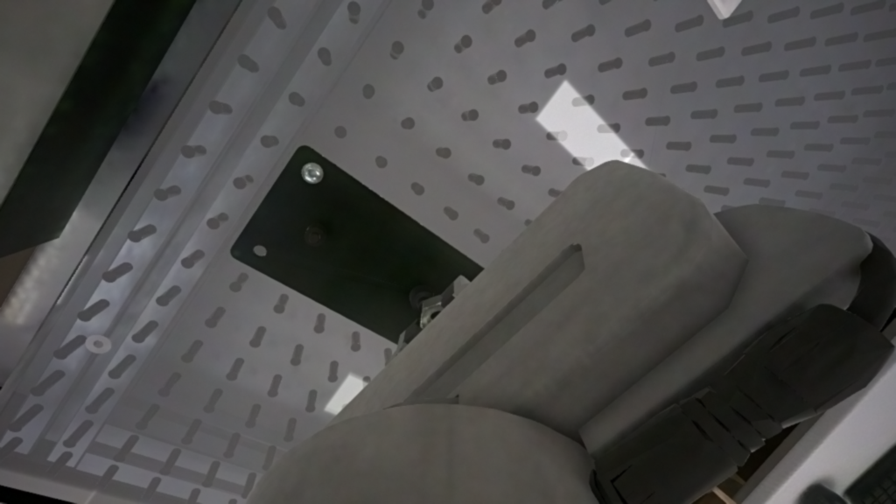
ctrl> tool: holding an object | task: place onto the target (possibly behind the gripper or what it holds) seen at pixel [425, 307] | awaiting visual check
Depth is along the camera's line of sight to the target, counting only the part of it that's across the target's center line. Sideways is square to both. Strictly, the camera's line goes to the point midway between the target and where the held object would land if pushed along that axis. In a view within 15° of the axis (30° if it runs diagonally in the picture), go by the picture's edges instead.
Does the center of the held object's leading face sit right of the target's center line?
Yes

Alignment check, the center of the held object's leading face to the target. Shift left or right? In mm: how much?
Left, 5.9 mm

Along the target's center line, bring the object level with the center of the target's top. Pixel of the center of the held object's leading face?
(435,303)

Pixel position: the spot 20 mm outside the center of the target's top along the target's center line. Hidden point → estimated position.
(432,324)

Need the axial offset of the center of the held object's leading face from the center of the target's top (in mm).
9.8 mm

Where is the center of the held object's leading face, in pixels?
(439,311)

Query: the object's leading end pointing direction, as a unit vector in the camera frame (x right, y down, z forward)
[-0.03, -0.31, 0.95]

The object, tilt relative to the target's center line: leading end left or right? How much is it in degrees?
Right, 11 degrees
